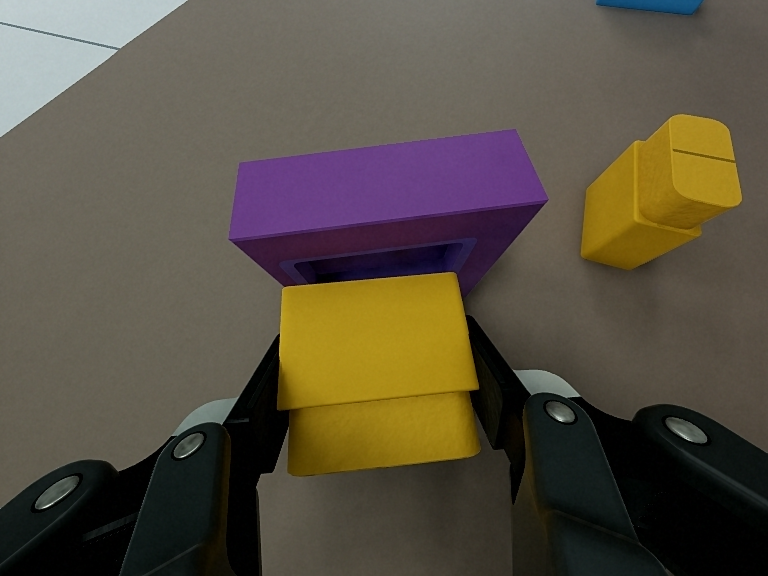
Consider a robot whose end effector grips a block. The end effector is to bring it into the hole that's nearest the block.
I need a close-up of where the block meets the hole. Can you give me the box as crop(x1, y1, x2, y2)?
crop(230, 230, 560, 560)
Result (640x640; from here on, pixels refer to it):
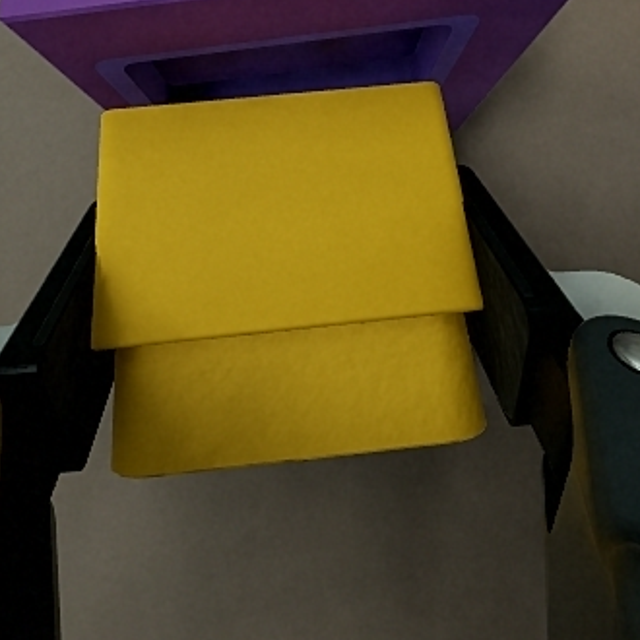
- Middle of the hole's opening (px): (292, 80)
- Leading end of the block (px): (275, 123)
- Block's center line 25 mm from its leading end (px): (285, 246)
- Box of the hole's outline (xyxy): [118, 22, 456, 123]
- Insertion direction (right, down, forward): [-0.12, -0.92, 0.37]
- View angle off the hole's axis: 64°
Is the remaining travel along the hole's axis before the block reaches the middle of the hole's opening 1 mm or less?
No
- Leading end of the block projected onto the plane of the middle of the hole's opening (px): (271, 82)
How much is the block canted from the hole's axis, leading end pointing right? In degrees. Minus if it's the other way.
+1
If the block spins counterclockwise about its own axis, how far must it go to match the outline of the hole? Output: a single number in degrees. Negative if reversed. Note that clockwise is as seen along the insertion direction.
+2
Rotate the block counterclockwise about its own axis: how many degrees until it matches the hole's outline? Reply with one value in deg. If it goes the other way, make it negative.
+2
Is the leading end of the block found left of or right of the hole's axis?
Left
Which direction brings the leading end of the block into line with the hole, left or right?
Right
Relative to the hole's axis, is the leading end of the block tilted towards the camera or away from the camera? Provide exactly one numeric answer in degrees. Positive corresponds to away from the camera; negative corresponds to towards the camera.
0
